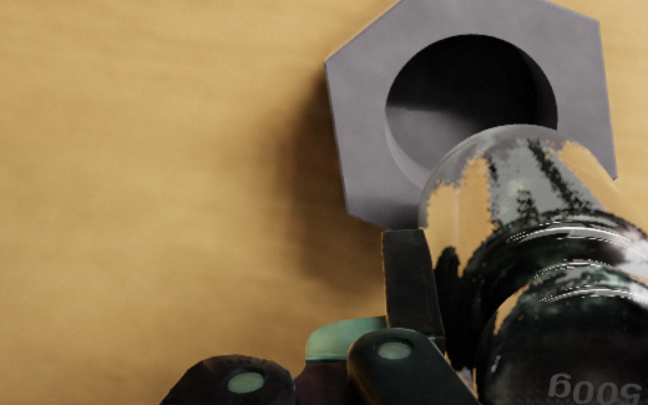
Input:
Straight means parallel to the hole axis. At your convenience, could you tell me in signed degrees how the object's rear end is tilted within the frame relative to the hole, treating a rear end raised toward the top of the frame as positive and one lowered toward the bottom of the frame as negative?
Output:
-9°
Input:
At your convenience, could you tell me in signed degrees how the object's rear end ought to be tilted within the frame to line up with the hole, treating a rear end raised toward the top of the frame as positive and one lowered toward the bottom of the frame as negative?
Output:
+9°
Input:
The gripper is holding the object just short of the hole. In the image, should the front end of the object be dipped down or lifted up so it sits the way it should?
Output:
down
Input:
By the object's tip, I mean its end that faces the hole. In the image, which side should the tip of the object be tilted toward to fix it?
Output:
Right
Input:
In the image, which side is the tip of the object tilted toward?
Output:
Left
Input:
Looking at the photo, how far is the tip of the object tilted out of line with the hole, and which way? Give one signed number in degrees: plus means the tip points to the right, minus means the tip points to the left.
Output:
-4°
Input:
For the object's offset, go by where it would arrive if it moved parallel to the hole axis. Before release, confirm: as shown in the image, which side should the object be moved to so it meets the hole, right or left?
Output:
Left
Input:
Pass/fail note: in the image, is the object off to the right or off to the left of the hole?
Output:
Off to the right
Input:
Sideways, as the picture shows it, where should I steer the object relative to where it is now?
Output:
Further left
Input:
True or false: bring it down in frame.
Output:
False
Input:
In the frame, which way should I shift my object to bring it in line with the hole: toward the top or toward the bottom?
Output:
top
